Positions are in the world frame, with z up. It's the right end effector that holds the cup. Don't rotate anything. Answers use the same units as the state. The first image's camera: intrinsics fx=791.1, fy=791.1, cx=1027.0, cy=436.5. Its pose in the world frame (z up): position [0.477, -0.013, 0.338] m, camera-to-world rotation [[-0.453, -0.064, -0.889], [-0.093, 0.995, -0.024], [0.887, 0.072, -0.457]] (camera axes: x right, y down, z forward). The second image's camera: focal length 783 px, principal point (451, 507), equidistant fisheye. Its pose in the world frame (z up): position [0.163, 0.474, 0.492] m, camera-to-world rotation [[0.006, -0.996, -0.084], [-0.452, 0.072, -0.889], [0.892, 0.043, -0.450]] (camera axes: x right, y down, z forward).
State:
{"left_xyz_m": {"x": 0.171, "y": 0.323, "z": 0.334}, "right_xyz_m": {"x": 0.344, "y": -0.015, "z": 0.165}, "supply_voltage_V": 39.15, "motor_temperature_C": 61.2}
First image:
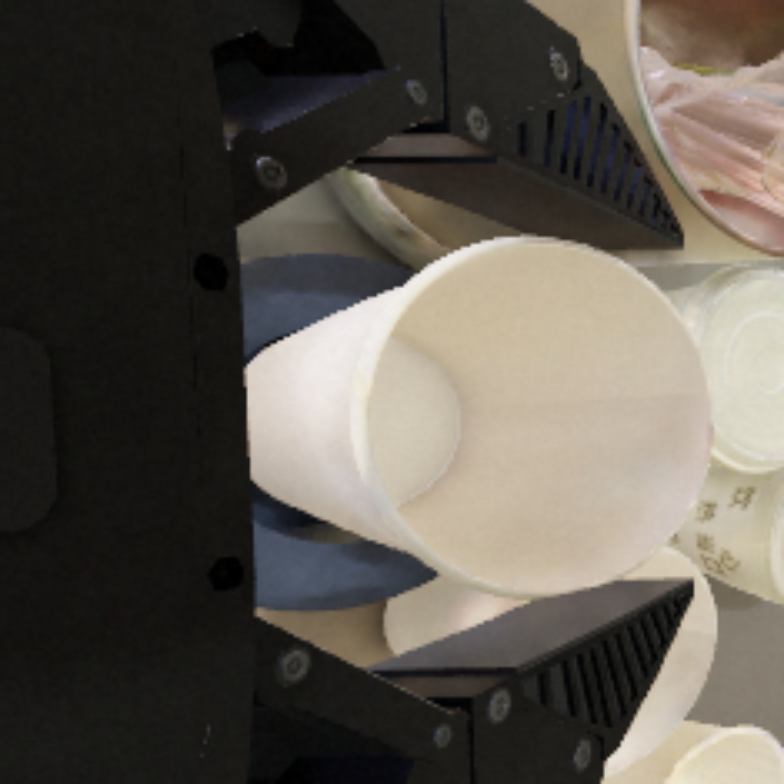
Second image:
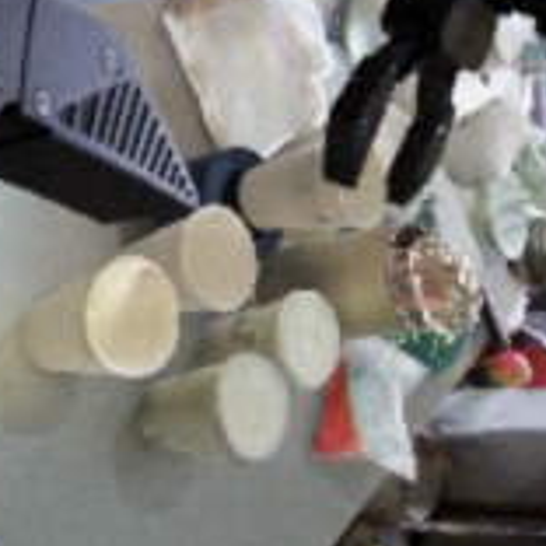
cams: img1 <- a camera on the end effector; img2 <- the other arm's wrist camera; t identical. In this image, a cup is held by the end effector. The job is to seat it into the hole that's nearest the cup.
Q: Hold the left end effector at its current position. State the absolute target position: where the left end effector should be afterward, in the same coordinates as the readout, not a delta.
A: {"x": 0.171, "y": 0.323, "z": 0.334}
